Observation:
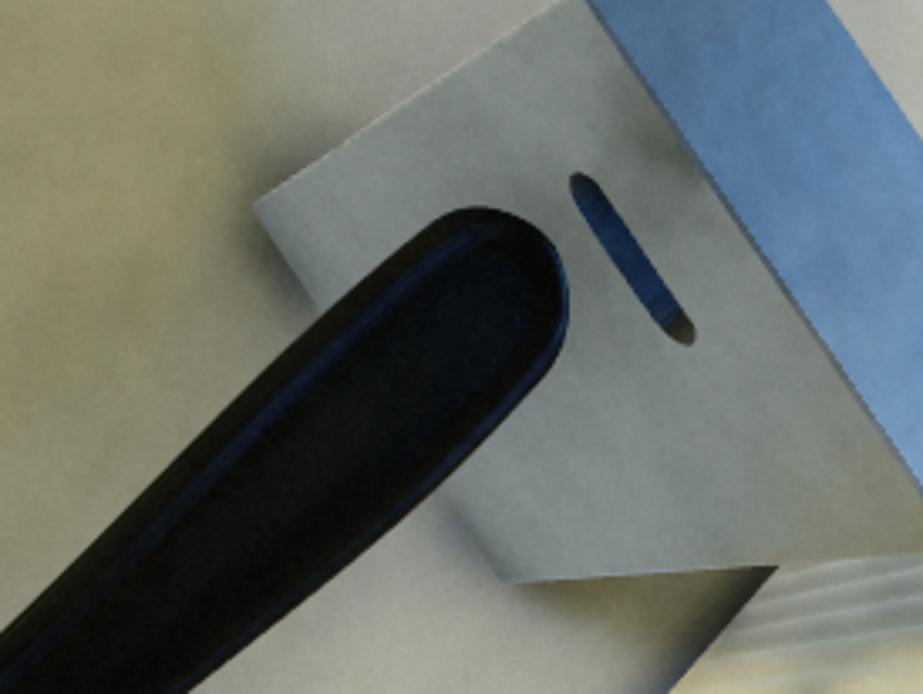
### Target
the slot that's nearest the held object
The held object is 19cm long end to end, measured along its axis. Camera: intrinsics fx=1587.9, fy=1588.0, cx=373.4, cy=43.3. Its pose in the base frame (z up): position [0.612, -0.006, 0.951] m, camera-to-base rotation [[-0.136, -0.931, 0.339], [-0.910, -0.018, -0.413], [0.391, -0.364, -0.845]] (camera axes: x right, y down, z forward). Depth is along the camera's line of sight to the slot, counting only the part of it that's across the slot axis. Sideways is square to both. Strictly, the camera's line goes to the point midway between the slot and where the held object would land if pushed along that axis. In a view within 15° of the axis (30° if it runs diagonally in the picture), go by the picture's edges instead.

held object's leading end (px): [545, 243]
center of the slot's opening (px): [630, 259]
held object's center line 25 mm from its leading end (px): [383, 393]
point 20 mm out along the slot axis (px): [503, 366]
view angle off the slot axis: 55.3 degrees
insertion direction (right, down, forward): [0.72, -0.46, 0.53]

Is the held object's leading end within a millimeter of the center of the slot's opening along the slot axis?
no
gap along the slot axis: 7 mm
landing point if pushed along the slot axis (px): [589, 208]

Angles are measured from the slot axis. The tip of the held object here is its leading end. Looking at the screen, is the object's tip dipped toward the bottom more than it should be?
No

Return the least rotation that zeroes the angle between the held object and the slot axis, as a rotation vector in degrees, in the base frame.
[1, 0, -4]

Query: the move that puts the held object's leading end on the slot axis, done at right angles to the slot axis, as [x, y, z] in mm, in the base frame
[-5.9, -3.5, 0.6]

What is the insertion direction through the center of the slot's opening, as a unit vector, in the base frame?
[0.51, -0.86, 0.00]

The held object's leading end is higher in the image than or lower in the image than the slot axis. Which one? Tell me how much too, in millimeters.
7 mm higher
